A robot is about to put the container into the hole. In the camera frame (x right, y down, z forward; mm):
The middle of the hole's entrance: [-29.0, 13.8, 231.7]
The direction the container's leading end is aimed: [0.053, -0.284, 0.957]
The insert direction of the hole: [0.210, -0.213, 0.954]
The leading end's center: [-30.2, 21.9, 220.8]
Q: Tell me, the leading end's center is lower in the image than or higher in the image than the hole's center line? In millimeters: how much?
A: 5.5 mm lower
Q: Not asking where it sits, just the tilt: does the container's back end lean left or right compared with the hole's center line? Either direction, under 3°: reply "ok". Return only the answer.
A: right
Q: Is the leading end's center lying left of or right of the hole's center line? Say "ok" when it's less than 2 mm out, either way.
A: ok
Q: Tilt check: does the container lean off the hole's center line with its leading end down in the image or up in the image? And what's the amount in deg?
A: 4° up
